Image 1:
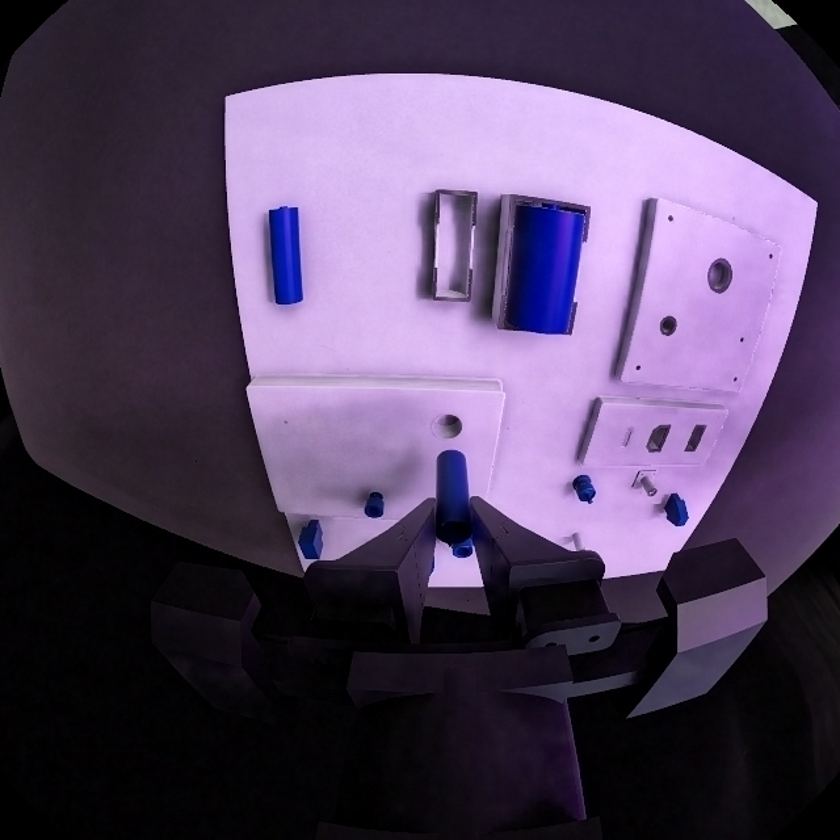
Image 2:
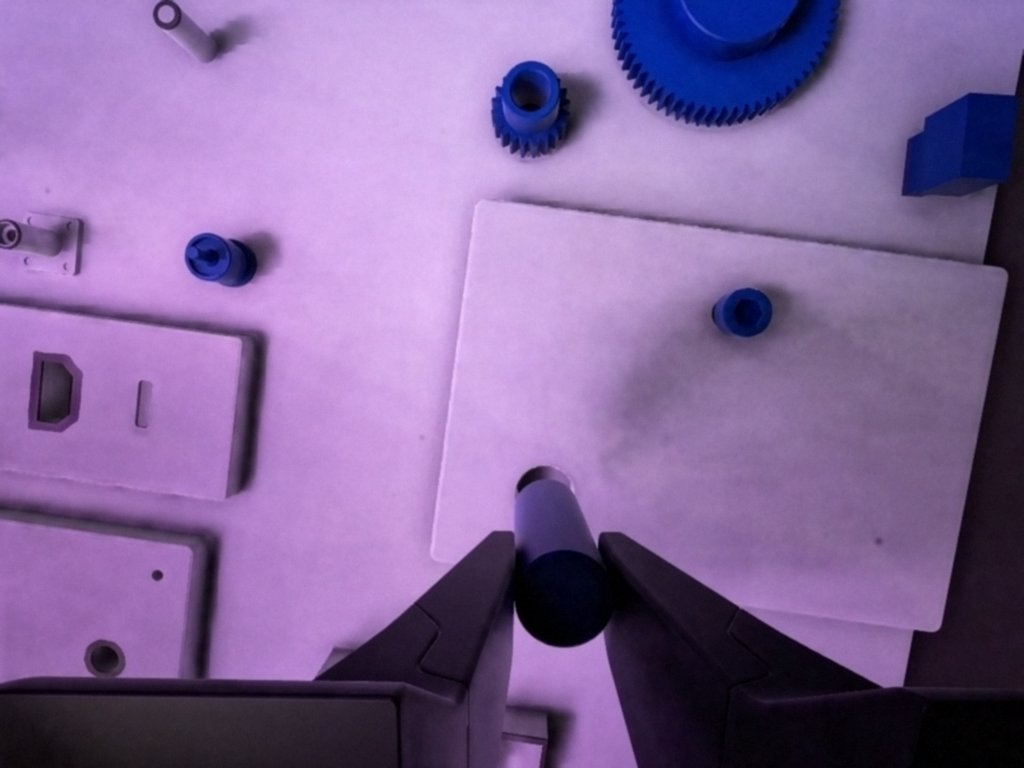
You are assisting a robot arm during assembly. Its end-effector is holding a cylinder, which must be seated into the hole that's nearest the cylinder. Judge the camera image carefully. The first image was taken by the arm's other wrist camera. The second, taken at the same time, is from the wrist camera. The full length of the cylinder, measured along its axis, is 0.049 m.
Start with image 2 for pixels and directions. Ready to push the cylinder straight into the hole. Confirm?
No. Move the cylinder 0.5 mm right and 3.0 mm down in the image. Then push it straight in.
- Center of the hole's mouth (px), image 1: [447, 427]
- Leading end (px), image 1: [451, 460]
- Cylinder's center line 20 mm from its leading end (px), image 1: [452, 487]
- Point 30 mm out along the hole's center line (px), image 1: [450, 460]
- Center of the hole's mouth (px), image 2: [544, 494]
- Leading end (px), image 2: [546, 510]
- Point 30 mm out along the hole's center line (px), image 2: [549, 526]
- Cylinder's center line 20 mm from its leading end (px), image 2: [551, 537]
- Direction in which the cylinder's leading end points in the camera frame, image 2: [0.00, -0.06, 1.00]
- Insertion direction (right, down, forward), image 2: [0.02, -0.06, 1.00]
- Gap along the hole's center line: 27.1 mm
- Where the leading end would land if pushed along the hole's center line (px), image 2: [543, 484]
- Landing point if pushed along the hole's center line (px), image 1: [448, 431]

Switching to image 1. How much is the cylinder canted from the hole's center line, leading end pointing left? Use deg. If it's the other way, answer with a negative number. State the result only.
-1

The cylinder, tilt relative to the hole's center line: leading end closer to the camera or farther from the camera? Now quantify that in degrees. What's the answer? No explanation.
0°
